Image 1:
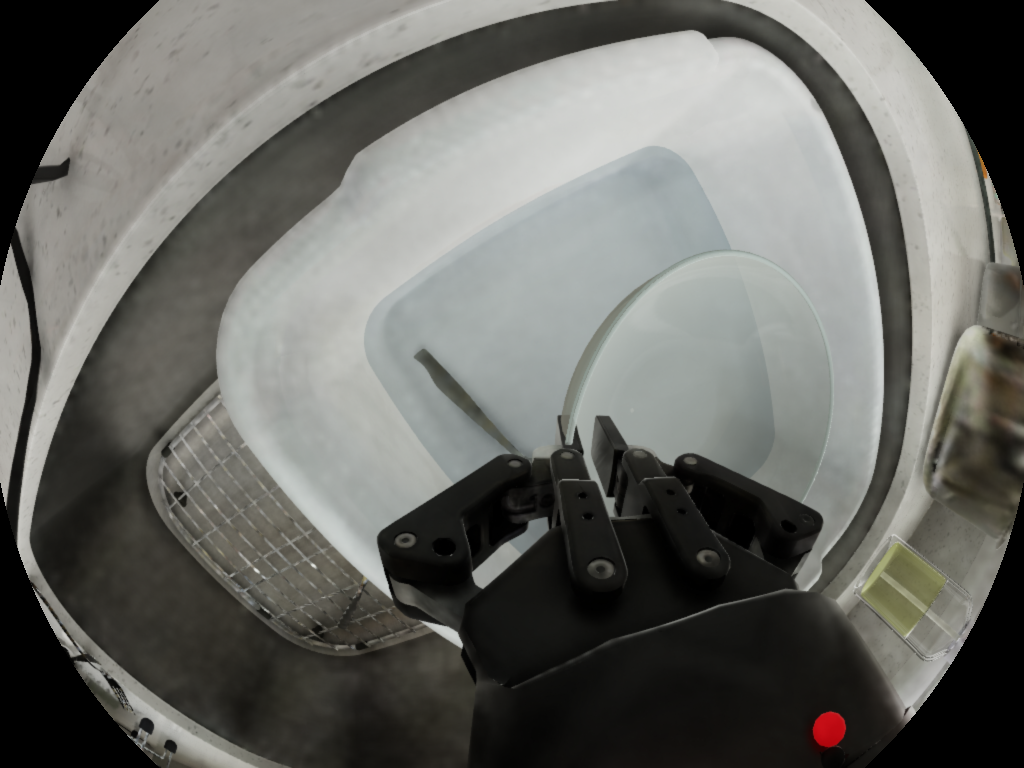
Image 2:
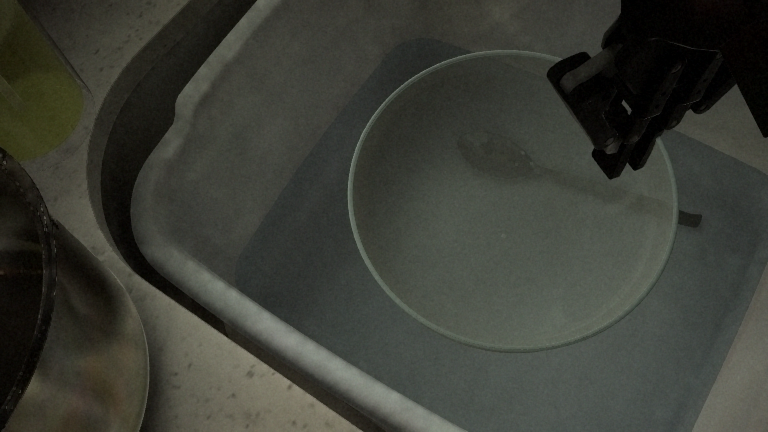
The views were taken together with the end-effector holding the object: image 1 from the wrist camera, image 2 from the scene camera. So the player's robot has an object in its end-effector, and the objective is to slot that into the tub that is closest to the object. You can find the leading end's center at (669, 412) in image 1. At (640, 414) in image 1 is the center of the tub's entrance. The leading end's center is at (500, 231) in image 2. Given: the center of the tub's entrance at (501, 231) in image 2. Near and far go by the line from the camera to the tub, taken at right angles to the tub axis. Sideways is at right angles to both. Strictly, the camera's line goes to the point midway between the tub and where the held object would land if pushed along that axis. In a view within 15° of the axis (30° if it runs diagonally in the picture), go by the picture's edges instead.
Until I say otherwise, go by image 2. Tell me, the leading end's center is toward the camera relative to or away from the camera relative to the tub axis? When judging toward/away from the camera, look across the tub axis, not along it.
Toward

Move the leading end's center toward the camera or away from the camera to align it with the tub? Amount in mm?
Away, 12.6 mm

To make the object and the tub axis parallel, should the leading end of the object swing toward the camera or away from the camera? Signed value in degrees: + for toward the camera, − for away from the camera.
6

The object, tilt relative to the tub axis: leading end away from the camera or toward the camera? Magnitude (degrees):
Away, 6°

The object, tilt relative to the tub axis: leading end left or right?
Left

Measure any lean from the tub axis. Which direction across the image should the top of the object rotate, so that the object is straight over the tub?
Left
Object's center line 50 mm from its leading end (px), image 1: (719, 434)
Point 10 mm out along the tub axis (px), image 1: (647, 419)
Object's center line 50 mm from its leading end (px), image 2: (508, 200)
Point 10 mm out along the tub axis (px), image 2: (501, 224)
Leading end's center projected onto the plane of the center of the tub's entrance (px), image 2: (499, 248)
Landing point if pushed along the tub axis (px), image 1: (650, 400)
